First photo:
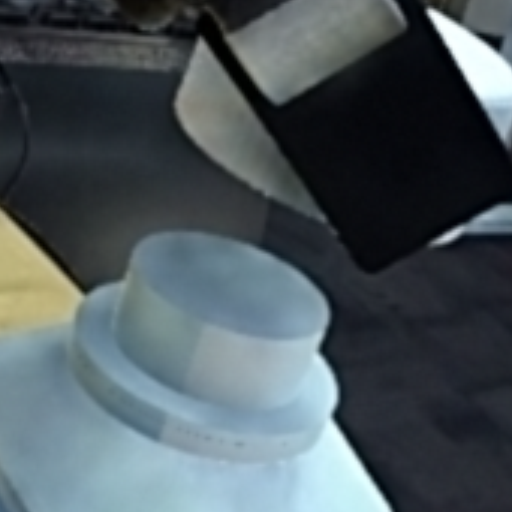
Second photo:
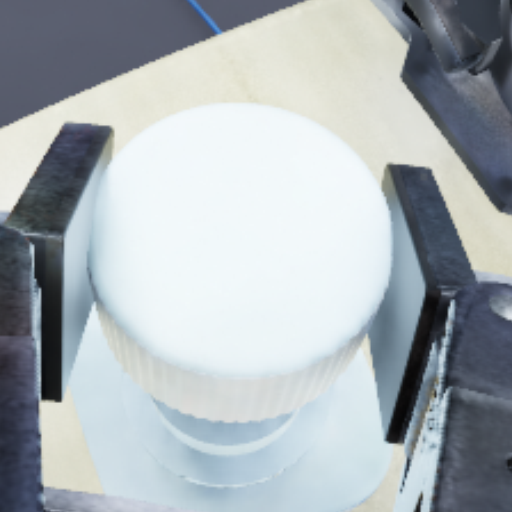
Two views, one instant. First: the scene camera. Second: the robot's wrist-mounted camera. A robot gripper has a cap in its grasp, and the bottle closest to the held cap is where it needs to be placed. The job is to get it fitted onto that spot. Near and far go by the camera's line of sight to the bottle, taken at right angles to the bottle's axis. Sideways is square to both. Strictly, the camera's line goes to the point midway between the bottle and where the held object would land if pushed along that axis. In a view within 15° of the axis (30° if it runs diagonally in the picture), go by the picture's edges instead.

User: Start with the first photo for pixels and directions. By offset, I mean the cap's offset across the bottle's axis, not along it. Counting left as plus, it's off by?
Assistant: -5.7 mm

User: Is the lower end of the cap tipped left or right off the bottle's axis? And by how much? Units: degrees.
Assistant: 4.0° left

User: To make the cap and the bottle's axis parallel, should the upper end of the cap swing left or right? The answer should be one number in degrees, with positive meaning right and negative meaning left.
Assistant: -4.0
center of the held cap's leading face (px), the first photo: (321, 159)
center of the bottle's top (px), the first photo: (232, 282)
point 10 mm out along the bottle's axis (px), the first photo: (255, 217)
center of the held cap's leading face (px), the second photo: (233, 290)
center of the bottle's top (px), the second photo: (227, 363)
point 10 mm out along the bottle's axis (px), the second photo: (228, 346)
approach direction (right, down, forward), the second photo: [0.02, 0.33, 0.95]
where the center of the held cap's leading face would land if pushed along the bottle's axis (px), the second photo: (232, 330)
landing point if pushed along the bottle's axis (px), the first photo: (272, 293)

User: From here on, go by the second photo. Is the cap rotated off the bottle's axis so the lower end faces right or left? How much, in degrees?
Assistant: 1.6° left

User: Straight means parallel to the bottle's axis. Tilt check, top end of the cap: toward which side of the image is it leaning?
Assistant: Right
